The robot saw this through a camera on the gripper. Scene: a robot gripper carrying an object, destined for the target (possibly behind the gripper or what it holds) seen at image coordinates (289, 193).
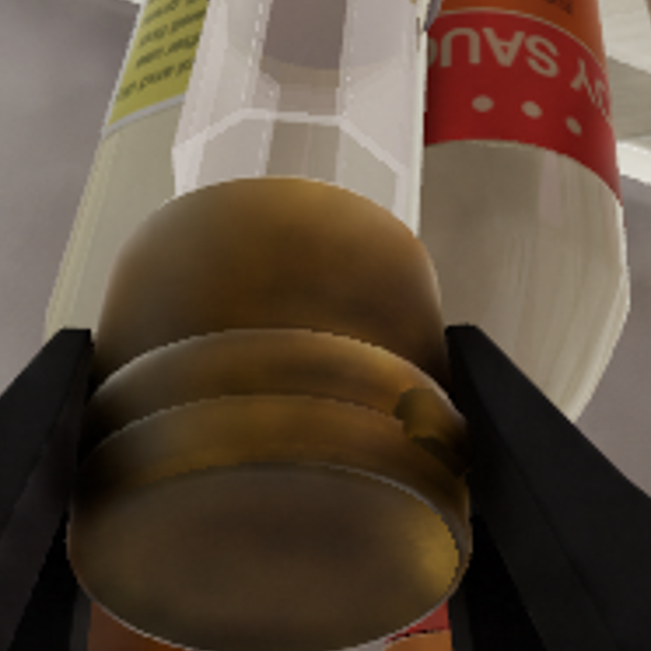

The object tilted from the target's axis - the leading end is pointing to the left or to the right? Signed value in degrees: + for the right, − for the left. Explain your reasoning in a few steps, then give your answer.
Leading end at (271, 300)
30 mm back along its center line: (268, 543)
If it were straight, that would be at (226, 570)
The difference has a component of 36.6 px to the right
At about 11.75 px/mm, that's 36.6 / 11.75 = 3.1 mm
Its tail end leans asin(3.1 / 30) = 6° that way, so its leading end points to the left
Answer: -6
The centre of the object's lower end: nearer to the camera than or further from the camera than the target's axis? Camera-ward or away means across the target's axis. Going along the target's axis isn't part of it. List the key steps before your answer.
Leading end at (271, 300), target at (289, 193)
Gap along the axis ≈ 17.3 mm
Pushed straight on, it lands at (290, 175)
Its miss has a component of 18.4 px nearer to the camera
Scale that way ≈ 5.73 px/mm
Offset = 18.4 / 5.73 = 3.2 mm
Answer: nearer
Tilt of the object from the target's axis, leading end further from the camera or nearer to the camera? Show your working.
If it were straight, the object would be seen about 55° from end-on
It's seen about 44° from end-on
Its tail end leans 55 - 44 = 11° nearer to the camera, so its leading end points further from the camera
Answer: further
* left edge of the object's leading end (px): (104, 284)
